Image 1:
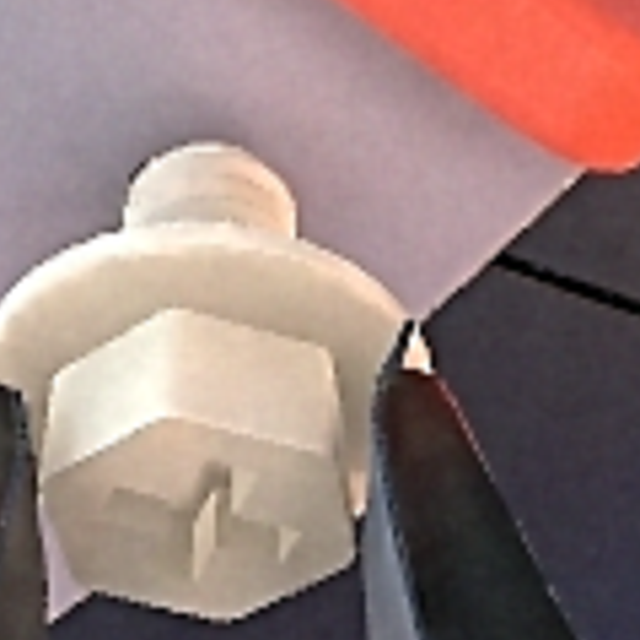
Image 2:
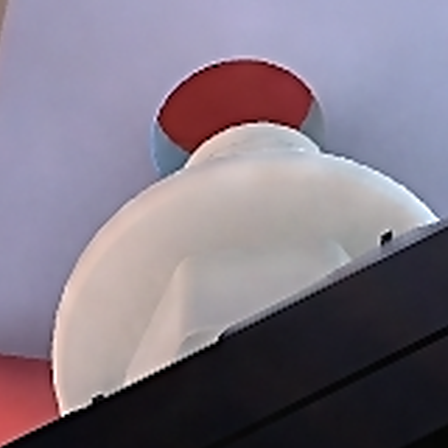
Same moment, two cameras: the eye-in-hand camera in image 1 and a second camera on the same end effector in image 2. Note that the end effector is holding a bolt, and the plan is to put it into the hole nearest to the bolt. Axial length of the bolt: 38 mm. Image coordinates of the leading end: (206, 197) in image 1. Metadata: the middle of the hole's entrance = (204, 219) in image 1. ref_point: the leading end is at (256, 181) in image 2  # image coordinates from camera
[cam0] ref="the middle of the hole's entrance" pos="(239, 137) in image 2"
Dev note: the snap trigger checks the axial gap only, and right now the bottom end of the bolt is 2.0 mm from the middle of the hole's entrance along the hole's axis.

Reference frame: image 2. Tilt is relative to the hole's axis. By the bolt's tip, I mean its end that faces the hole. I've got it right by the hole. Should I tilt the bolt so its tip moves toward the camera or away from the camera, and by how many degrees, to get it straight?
Tip toward the camera, 3°
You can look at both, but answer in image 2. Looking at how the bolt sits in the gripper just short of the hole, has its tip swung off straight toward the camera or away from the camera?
Its tip has swung 3° away from the camera.
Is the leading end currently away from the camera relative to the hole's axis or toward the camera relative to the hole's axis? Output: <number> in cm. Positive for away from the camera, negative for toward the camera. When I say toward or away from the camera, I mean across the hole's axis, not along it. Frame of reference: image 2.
0.4
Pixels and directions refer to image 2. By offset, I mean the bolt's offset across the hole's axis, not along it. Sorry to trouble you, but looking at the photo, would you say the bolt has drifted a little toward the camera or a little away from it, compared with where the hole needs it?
away
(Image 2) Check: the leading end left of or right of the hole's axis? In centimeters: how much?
Right, 0.1 cm
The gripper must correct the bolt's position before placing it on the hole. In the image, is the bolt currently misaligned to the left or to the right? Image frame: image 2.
To the right
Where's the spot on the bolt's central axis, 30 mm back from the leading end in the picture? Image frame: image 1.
(196, 444)
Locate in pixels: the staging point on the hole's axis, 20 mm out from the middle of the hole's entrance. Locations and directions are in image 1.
(194, 361)
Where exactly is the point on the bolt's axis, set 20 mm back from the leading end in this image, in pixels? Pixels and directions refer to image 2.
(268, 299)
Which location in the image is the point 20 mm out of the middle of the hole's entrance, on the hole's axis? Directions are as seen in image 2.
(257, 259)
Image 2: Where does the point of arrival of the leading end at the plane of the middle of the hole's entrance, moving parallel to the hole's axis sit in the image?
(255, 170)
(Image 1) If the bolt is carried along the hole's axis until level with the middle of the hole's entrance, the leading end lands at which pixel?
(206, 184)
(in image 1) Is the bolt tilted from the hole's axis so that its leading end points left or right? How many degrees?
Left, 1°
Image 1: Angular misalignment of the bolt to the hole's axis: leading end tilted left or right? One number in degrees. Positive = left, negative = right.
1
